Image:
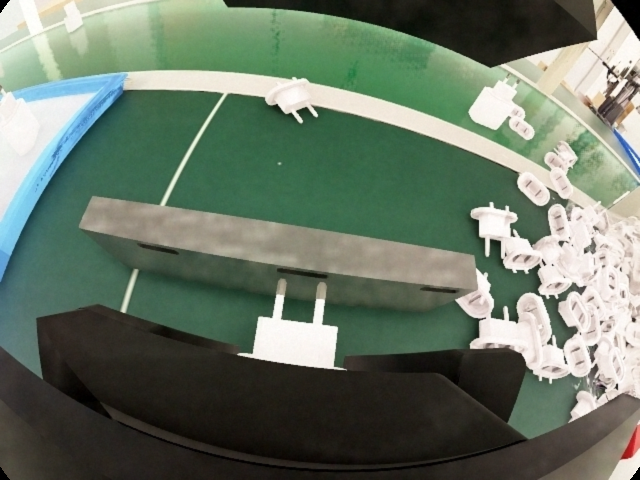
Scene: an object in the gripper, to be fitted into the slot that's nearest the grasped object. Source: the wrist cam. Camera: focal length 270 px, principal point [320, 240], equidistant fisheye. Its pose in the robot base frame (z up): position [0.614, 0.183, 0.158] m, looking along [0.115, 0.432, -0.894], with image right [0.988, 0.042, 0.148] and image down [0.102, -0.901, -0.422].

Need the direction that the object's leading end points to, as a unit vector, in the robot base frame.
[0.06, 0.99, 0.10]
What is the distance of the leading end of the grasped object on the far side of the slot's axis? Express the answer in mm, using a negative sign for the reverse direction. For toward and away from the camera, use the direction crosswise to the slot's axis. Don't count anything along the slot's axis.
-0.1
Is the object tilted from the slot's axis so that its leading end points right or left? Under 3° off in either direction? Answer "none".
none
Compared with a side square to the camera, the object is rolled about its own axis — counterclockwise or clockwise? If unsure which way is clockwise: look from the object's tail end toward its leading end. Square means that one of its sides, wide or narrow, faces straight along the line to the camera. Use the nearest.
Counterclockwise
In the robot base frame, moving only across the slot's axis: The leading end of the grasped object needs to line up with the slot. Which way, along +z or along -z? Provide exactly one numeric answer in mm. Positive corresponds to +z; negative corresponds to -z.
-0.1
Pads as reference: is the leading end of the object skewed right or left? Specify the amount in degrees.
Left, 0.3°
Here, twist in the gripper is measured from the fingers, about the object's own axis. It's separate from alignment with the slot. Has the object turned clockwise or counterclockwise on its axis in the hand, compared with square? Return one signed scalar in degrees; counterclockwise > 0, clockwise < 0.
18.2
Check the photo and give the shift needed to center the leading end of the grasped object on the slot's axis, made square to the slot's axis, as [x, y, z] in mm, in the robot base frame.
[-0.4, 0.0, -0.1]
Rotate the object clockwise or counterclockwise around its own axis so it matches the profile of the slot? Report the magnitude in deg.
Clockwise, 19.2°
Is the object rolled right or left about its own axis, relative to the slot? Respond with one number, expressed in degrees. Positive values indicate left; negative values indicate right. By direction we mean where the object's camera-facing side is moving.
19.2
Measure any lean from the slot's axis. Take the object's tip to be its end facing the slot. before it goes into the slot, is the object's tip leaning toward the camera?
yes
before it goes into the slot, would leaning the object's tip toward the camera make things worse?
yes
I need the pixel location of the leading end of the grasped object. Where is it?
[302, 280]
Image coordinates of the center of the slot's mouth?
[302, 273]
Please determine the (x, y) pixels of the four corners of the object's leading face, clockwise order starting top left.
[277, 277], [325, 281], [327, 283], [280, 279]
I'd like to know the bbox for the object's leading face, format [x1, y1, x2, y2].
[277, 277, 327, 283]
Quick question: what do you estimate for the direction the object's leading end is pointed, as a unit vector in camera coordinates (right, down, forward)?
[0.12, -0.93, 0.34]
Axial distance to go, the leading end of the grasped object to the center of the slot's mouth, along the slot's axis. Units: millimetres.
3.3 mm
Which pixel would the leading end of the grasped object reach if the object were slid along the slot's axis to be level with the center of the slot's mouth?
[303, 273]
